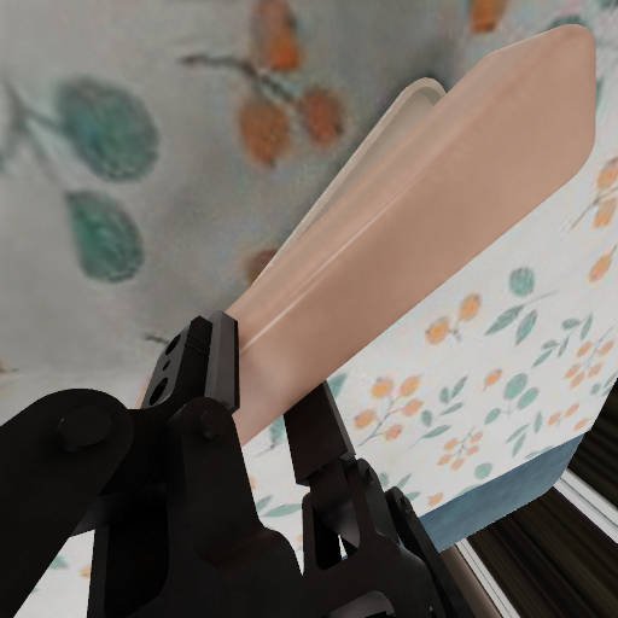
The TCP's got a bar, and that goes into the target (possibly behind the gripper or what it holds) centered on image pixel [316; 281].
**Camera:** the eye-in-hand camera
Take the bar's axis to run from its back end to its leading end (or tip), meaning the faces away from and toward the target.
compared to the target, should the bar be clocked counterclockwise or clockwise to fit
counterclockwise
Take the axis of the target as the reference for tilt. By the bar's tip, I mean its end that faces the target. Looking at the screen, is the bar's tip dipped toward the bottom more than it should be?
No
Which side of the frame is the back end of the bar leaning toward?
Left
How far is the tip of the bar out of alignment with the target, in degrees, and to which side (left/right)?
2 degrees, right
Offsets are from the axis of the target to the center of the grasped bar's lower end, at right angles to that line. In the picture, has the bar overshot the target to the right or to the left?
It has overshot to the left.
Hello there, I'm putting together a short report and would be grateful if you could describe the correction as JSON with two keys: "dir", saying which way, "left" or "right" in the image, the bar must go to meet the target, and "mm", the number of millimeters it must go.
{"dir": "right", "mm": 9}
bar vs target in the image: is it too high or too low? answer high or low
high
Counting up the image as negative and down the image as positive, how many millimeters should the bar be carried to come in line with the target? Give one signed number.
+4 mm
